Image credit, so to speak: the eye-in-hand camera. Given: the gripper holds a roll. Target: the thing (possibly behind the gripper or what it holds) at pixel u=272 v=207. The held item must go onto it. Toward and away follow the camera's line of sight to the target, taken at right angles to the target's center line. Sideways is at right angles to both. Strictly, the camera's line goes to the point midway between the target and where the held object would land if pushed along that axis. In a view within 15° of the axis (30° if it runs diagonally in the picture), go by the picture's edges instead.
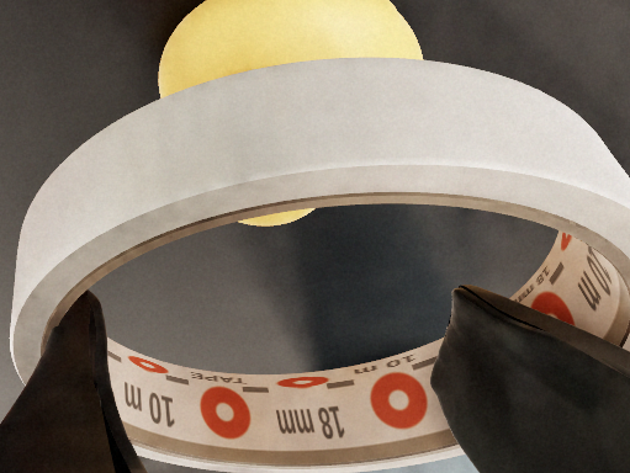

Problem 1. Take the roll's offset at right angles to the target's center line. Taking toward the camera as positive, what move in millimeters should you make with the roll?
3.7 mm
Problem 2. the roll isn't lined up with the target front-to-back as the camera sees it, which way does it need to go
forward, toward the camera
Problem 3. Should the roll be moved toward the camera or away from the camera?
toward the camera
